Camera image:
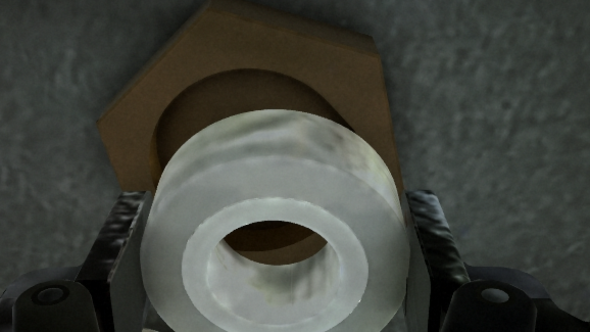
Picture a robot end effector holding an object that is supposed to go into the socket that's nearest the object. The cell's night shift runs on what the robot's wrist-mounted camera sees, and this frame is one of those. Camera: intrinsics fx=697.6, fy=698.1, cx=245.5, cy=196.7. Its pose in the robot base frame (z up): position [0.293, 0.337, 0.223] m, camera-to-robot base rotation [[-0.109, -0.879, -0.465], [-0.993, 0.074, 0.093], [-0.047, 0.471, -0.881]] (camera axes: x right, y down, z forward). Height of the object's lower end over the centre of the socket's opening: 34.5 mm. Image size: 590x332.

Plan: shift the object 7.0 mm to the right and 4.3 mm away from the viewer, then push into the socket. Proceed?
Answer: No. That move goes the wrong way. Swing the object's rear end 5.1° toward the viewer, pivoting on its leading end. Shift the object 7.0 mm to the left and 4.3 mm away from the viewer. Then slide it straight in.
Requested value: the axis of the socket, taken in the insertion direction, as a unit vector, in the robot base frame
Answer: [0.00, 0.00, -1.00]
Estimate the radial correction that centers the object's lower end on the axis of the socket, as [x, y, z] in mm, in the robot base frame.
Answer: [-3.3, 7.5, 0.0]
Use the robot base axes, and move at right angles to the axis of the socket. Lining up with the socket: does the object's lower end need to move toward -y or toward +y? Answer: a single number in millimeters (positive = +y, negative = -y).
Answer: 7.5
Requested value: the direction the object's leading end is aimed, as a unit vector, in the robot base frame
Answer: [0.09, -0.01, -1.00]
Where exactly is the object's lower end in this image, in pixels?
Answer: (280, 217)
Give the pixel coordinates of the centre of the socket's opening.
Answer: (254, 166)
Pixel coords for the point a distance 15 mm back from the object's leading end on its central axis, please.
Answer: (280, 260)
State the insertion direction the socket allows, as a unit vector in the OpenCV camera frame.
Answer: [0.05, -0.47, 0.88]
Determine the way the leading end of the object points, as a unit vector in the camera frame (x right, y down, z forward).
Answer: [0.05, -0.55, 0.84]
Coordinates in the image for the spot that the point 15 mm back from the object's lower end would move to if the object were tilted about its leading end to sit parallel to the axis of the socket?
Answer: (280, 254)
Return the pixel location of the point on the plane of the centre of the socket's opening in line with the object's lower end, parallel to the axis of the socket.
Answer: (281, 152)
